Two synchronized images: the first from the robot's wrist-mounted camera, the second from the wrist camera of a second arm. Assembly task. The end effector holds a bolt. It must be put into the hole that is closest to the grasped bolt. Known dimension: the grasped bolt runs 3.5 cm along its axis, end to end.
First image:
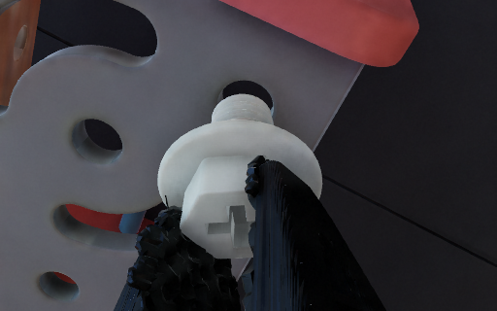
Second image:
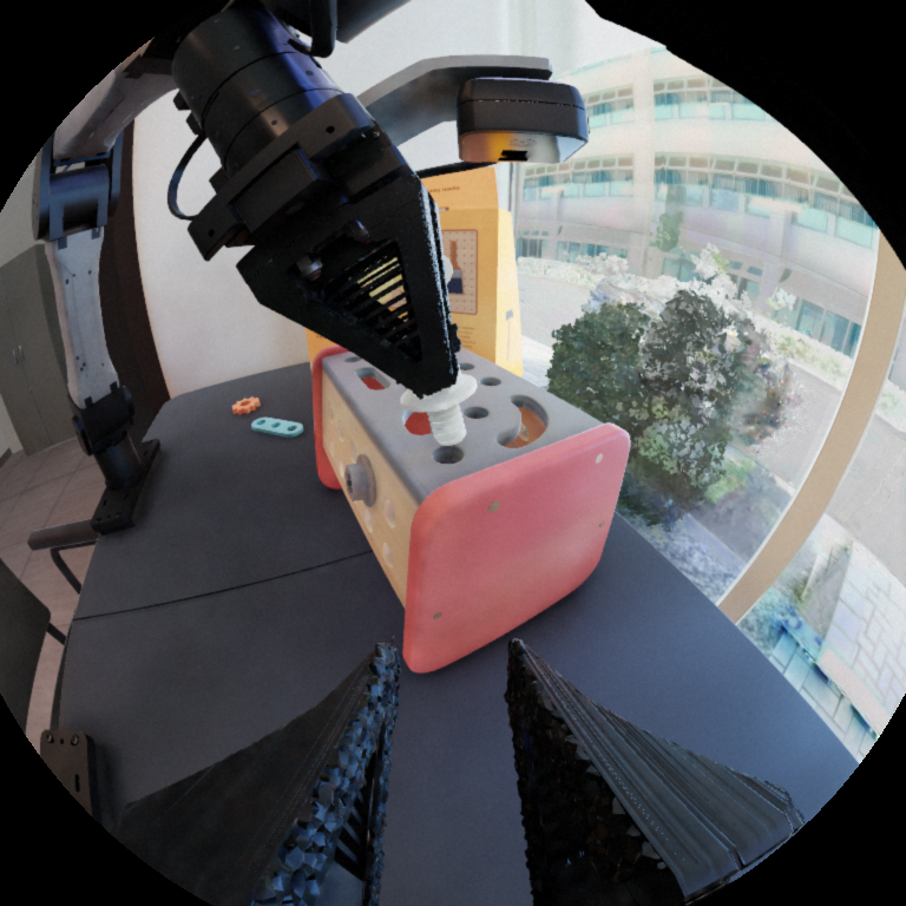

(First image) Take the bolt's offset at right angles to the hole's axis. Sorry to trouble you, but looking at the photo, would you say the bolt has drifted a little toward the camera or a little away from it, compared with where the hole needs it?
toward

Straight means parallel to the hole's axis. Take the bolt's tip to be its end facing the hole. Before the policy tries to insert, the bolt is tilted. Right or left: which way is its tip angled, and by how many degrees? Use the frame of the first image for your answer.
Left, 10 degrees

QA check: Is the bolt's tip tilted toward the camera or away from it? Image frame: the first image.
The tip is tilted 10° toward the camera.

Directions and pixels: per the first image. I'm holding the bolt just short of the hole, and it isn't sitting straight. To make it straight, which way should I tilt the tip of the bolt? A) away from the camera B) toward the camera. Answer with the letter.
A
